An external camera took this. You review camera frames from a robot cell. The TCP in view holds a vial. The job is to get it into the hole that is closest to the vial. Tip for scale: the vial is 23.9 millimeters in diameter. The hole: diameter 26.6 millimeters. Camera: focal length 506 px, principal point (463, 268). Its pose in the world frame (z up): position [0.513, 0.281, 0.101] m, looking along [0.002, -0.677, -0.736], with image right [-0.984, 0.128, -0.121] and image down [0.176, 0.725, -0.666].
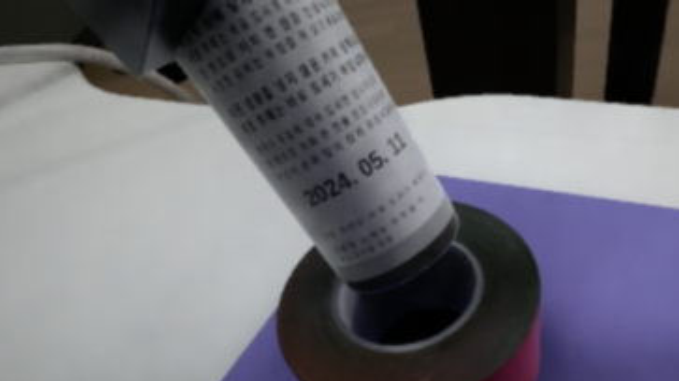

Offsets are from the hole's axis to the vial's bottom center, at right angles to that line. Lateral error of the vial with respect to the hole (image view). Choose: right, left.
Right
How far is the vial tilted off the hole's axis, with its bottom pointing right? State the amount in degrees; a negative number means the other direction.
15.0
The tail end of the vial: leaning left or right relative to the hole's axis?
left
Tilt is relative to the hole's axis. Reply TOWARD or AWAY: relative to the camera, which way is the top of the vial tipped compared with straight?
AWAY
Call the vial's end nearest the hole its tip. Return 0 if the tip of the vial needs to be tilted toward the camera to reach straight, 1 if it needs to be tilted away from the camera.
1
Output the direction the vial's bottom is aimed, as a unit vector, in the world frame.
[-0.31, 0.31, -0.90]
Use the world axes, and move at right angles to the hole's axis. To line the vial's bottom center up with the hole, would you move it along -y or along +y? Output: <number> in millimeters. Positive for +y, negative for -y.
1
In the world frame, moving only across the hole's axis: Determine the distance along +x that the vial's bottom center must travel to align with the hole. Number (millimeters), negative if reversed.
2
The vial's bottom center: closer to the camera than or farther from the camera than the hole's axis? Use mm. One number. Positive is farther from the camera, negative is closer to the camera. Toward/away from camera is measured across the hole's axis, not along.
0
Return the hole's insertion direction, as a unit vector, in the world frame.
[0.00, 0.00, -1.00]
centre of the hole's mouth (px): (406, 286)
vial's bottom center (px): (405, 254)
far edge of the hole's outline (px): (392, 241)
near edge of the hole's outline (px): (422, 340)
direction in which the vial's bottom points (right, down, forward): [0.46, 0.77, 0.45]
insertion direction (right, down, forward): [0.12, 0.67, 0.74]
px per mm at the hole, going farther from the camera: 3.8
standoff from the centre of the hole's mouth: 8 mm
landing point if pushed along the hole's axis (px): (413, 282)
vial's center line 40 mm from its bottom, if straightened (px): (339, 34)
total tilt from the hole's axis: 26.0°
